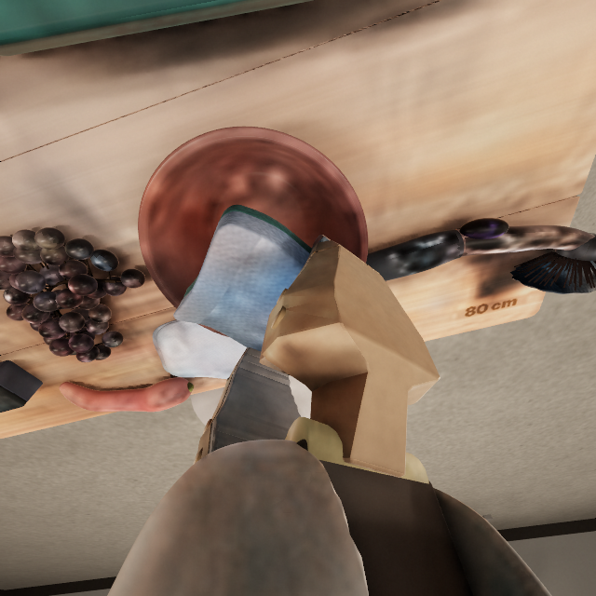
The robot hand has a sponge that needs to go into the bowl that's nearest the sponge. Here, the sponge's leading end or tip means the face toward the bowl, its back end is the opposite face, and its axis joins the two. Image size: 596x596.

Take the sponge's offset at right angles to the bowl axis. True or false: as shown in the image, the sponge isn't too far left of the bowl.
True
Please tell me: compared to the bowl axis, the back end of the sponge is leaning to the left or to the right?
right
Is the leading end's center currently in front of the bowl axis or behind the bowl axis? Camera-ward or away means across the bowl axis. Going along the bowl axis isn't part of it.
behind
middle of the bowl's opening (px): [258, 262]
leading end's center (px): [294, 290]
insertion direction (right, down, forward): [-0.06, -0.59, 0.80]
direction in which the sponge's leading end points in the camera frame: [-0.08, -0.61, 0.79]
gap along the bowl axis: 15 mm
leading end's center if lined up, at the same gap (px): [256, 274]
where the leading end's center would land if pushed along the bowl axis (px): [293, 277]
